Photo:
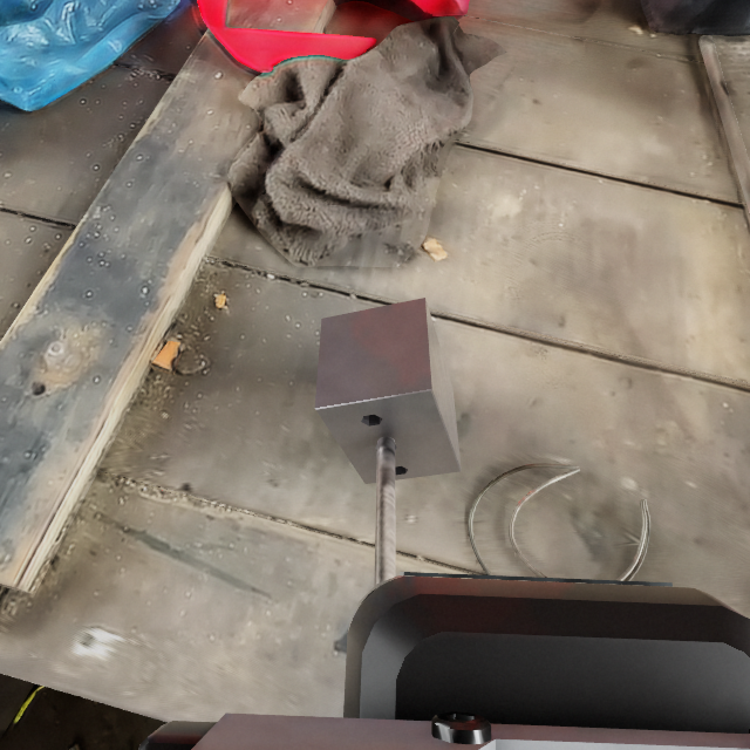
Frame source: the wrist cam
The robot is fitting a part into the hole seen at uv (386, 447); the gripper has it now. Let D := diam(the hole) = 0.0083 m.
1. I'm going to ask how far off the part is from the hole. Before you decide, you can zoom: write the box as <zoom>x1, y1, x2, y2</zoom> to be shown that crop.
<zoom>320, 400, 440, 520</zoom>
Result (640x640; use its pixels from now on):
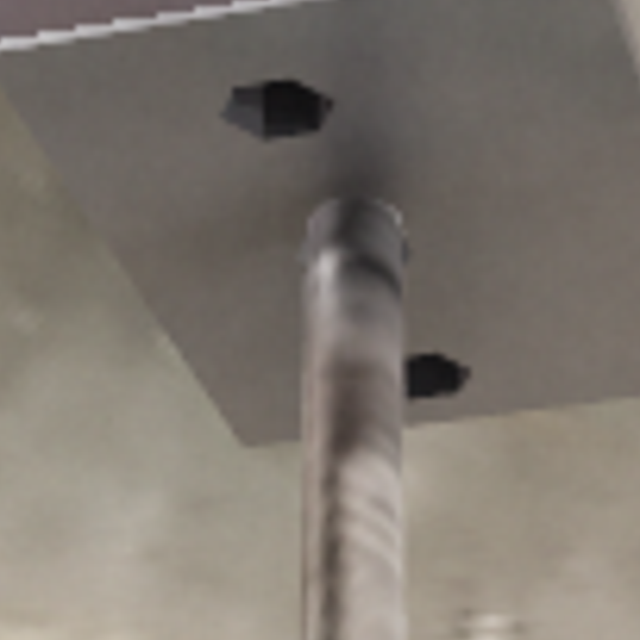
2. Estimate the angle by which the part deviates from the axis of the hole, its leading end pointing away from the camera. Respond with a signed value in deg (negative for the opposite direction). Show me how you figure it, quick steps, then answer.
If it were straight, the part would be seen about 59° from end-on
It's seen about 55° from end-on
Its tail end leans 59 - 55 = 4° toward the camera, so its leading end points away from the camera
Answer: 4
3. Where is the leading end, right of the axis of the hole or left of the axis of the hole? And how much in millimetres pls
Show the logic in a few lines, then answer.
Leading end at (355, 224), hole at (354, 252)
Gap along the axis ≈ 2.1 mm
Pushed straight in, it lands at (354, 199)
Its miss has a component of 1.1 px right
Scale that way ≈ 13.74 px/mm
Offset = 1.1 / 13.74 = 0.1 mm
Answer: 0.1 mm right
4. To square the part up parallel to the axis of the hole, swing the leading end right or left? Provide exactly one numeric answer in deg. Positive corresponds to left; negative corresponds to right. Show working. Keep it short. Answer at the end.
Leading end at (355, 224)
30 mm back along its center line: (351, 600)
If it were straight, that would be at (361, 617)
The difference has a component of 9.3 px left
At about 15.35 px/mm, that's 9.3 / 15.35 = 0.6 mm
Its tail end leans asin(0.6 / 30) = 1° that way, so its leading end points right
Answer: 1
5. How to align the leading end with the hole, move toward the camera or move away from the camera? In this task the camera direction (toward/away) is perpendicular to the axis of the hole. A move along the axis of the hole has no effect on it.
Away
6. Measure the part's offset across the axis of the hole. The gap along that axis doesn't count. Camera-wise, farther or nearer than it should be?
Nearer
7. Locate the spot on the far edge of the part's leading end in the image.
(355, 251)
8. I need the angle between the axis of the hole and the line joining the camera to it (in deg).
60
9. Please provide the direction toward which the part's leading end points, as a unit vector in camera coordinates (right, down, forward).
[0.02, -0.74, 0.67]
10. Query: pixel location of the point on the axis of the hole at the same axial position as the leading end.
(354, 276)
